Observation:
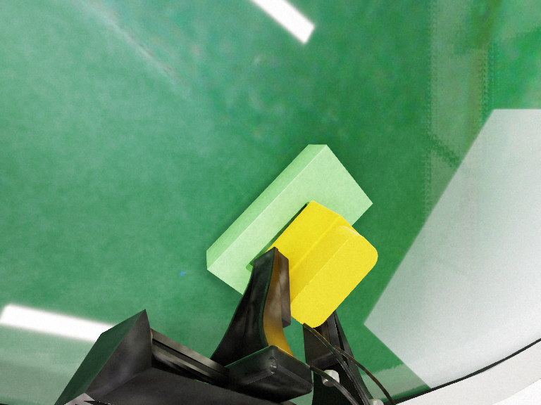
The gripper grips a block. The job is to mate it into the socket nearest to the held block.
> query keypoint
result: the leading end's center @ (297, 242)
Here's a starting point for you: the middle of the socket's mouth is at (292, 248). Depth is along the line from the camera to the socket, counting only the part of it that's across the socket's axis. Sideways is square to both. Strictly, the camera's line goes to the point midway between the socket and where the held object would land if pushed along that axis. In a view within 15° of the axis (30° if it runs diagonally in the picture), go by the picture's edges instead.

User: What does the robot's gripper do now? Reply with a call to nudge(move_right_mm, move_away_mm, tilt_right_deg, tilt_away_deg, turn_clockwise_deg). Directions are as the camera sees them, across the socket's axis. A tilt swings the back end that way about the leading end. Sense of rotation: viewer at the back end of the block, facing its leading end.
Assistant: nudge(-5.9, 0.3, 1, 0, 2)

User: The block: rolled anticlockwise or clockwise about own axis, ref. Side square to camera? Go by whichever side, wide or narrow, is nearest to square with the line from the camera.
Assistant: Anticlockwise
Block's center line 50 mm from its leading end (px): (331, 278)
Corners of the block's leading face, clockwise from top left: (312, 199), (337, 224), (283, 283), (255, 263)
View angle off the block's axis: 33°
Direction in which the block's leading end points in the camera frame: [-0.27, -0.25, 0.93]
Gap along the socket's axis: 0.5 mm
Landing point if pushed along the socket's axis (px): (297, 242)
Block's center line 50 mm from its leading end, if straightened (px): (331, 278)
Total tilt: 1°
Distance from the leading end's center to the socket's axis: 5.9 mm
